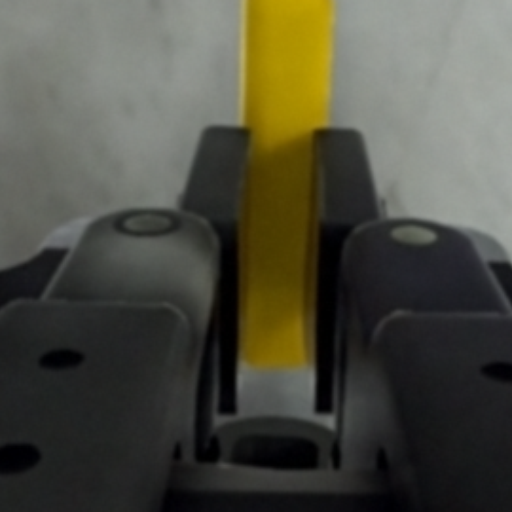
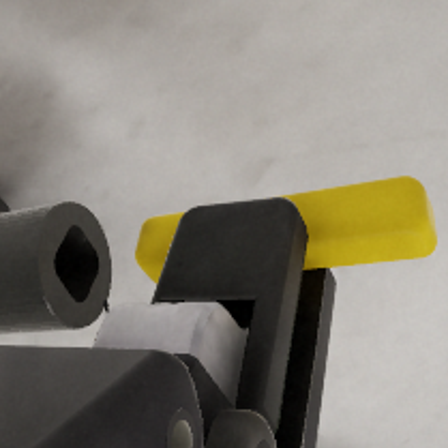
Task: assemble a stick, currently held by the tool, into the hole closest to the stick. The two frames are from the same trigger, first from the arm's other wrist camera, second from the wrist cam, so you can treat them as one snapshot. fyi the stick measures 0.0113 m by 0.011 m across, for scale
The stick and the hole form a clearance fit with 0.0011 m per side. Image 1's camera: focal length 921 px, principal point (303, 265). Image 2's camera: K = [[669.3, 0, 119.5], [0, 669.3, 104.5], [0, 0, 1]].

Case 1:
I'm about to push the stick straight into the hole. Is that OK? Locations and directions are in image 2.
Not yet. Roll the stick 11° clockwise, as seen from its rear end. Then guide it straight in.
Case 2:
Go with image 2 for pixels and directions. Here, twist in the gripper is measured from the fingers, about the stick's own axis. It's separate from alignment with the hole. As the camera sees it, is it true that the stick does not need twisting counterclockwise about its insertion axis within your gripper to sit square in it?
Yes
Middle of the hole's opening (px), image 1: (274, 458)
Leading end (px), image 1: (274, 358)
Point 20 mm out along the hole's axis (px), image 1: (278, 338)
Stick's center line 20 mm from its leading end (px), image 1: (279, 226)
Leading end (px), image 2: (145, 252)
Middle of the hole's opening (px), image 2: (77, 263)
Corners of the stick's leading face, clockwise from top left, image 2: (138, 215), (162, 244), (153, 289), (127, 260)
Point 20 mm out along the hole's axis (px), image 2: (160, 252)
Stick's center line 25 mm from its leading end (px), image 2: (265, 236)
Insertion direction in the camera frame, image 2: [-0.84, 0.22, 0.50]
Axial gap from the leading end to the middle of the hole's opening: 16.8 mm
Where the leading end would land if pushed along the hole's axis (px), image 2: (77, 261)
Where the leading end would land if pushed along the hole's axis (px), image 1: (271, 457)
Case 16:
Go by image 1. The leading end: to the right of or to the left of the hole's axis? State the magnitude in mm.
0.4 mm left
